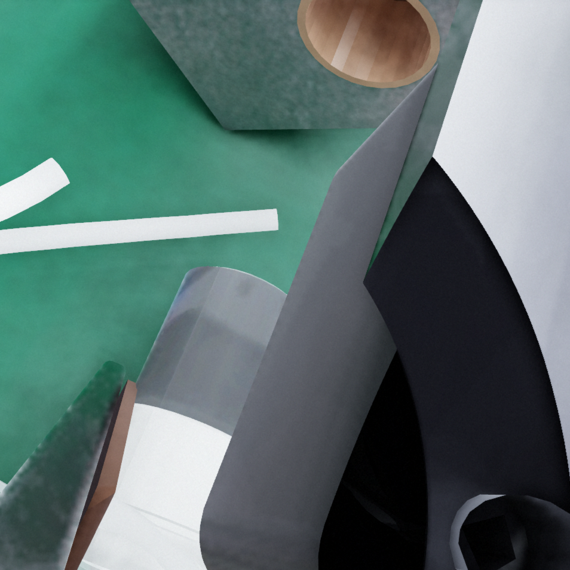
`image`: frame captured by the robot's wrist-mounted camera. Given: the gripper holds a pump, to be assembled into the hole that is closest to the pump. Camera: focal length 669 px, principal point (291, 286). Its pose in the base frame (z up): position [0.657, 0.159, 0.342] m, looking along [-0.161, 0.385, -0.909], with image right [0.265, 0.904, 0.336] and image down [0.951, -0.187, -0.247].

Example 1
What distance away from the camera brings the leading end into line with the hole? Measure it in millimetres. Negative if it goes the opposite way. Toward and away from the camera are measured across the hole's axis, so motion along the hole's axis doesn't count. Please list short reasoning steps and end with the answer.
Leading end at (248, 291), hole at (366, 36)
Gap along the axis ≈ 56.5 mm
Pushed straight in, it lands at (336, 67)
Its miss has a component of 40.6 px away from the camera
Scale that way ≈ 3.24 px/mm
Offset = 40.6 / 3.24 = 12.5 mm
Answer: -12.5
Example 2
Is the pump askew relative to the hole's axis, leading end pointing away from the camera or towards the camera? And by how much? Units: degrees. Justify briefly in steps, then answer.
If it were straight, the pump would be seen about 71° from end-on
It's seen about 67° from end-on
Its rear end leans 71 - 67 = 4° towards the camera, so its leading end points away from the camera
Answer: away, 4°
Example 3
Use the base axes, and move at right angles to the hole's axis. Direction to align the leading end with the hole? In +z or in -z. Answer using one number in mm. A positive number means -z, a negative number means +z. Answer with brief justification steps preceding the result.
Move right ≈ 3.5 mm, along [0.58, 0.79, 0.18]
Move away from the camera ≈ -12.5 mm, along [0.11, 0.15, -0.98]
z: 3.5 × 0.18 + -12.5 × -0.98 = 12.9 mm
Answer: -12.9
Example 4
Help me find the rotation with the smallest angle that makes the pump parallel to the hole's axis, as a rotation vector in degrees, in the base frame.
[2, 3, 1]
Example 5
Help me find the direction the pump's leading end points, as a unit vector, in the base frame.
[-0.79, 0.61, -0.06]
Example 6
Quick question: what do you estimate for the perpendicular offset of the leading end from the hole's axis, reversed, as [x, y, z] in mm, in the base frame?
[0.7, 0.9, 12.9]
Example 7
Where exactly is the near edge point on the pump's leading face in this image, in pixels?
(256, 268)
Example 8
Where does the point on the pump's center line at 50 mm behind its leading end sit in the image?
(140, 556)
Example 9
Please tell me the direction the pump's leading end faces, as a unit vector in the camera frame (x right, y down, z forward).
[0.32, -0.85, 0.42]
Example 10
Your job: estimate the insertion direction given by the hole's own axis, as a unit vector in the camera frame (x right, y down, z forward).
[0.32, -0.88, 0.36]
